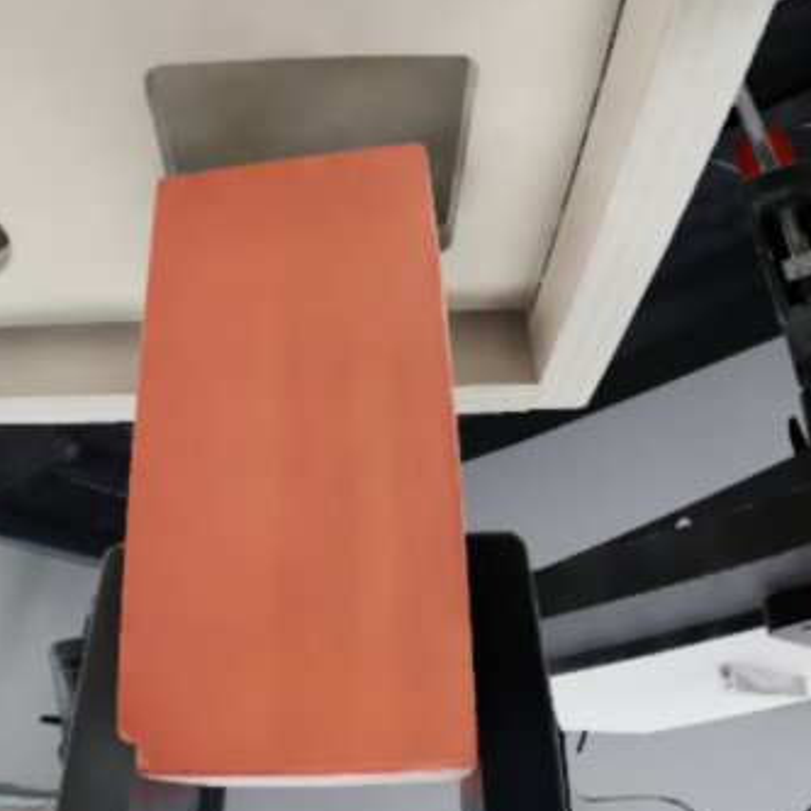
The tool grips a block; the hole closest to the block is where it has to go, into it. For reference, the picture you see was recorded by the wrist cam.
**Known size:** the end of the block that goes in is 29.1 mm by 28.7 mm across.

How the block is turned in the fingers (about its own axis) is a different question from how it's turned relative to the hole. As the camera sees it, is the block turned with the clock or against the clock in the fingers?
against
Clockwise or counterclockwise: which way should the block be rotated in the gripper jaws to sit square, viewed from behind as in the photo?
Clockwise
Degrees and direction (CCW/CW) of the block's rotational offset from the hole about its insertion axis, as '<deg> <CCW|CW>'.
9 CCW
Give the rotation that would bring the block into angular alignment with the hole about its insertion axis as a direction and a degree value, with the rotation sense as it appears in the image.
clockwise 9 deg
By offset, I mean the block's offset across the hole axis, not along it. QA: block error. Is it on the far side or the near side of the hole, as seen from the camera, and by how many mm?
Far side, 4.1 mm
